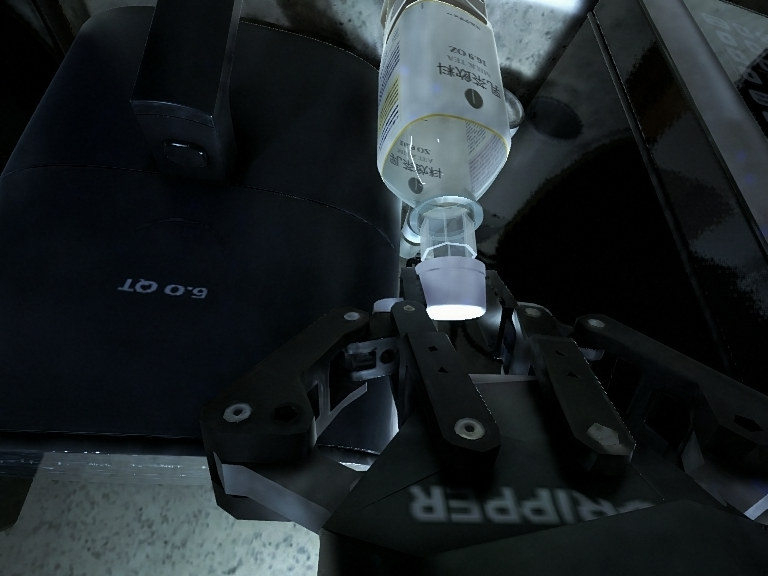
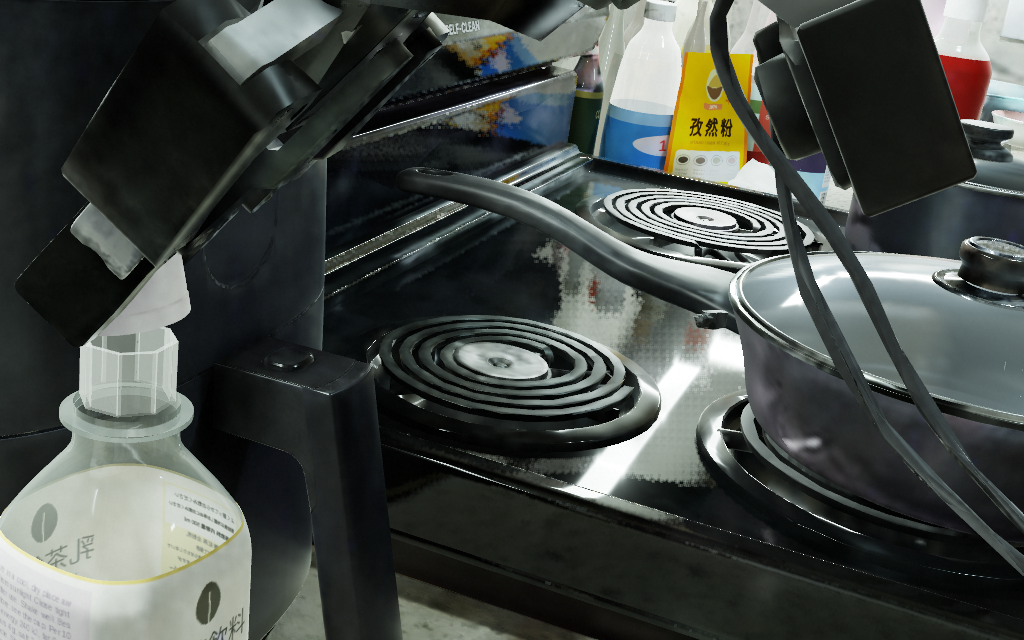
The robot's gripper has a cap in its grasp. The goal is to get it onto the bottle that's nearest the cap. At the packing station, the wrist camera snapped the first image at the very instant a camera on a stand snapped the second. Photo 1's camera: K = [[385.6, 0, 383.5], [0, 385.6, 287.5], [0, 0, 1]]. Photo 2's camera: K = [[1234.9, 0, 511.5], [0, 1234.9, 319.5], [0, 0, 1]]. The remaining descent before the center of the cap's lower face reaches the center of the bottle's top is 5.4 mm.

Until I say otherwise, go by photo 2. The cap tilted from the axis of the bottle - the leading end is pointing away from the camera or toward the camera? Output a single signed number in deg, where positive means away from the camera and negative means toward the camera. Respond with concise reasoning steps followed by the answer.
Leading end at [131, 317]
10 mm back along its center line: [124, 279]
If it were straight, that would be at [132, 279]
The difference has a component of 1.1 px away from the camera
At about 1.35 px/mm, that's 1.1 / 1.35 = 0.8 mm
Its back end leans asin(0.8 / 10) = 5° that way, so its leading end points toward the camera
=> -5
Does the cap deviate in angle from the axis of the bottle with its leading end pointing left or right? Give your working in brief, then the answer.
Leading end at [131, 317]
10 mm back along its center line: [124, 279]
If it were straight, that would be at [132, 279]
The difference has a component of 7.5 px left
At about 4.24 px/mm, that's 7.5 / 4.24 = 1.8 mm
Its back end leans asin(1.8 / 10) = 10° that way, so its leading end points right
=> right
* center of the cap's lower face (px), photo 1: [449, 268]
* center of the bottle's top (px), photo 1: [448, 257]
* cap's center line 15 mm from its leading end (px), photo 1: [450, 302]
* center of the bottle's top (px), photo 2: [129, 337]
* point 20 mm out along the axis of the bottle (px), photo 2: [131, 261]
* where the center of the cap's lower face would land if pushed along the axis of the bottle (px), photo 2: [130, 337]
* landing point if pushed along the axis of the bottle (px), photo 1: [448, 257]
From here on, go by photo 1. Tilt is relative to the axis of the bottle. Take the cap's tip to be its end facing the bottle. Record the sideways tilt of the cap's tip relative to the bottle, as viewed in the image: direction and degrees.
Right, 2°
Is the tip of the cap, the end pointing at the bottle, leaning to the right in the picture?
Yes
